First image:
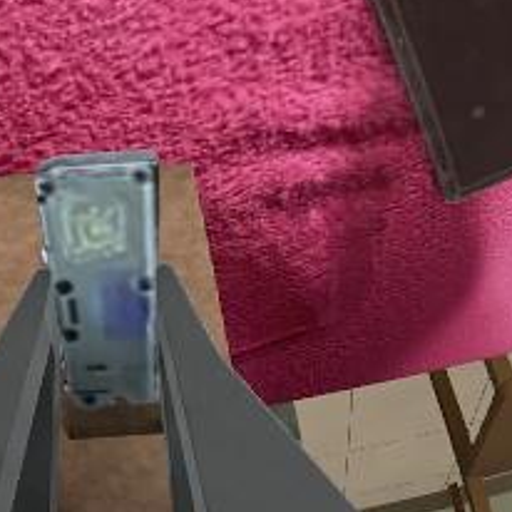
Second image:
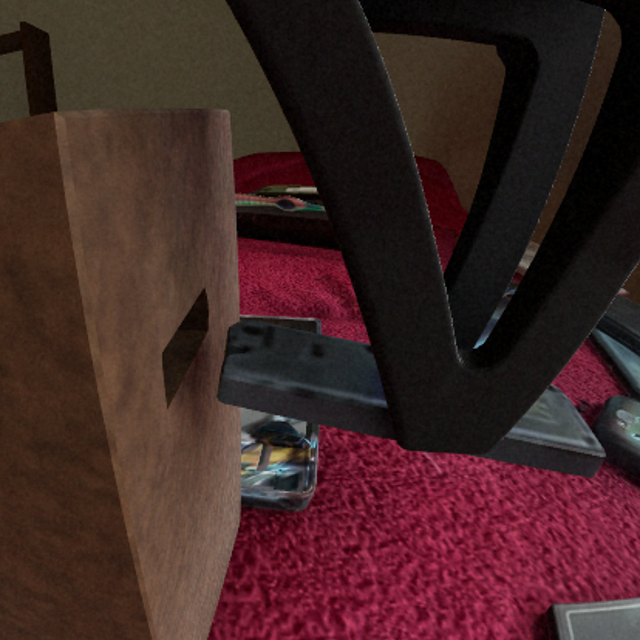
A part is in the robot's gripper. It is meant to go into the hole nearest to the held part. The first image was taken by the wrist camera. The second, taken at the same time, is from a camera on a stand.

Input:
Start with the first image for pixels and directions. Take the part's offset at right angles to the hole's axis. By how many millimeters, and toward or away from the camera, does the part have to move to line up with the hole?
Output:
2 mm toward the camera.
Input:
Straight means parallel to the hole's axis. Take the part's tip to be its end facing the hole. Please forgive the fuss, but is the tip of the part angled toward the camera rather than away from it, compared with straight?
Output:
Yes
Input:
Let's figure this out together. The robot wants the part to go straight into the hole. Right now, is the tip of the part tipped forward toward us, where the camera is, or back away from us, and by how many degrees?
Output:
Forward toward us, 9 degrees.
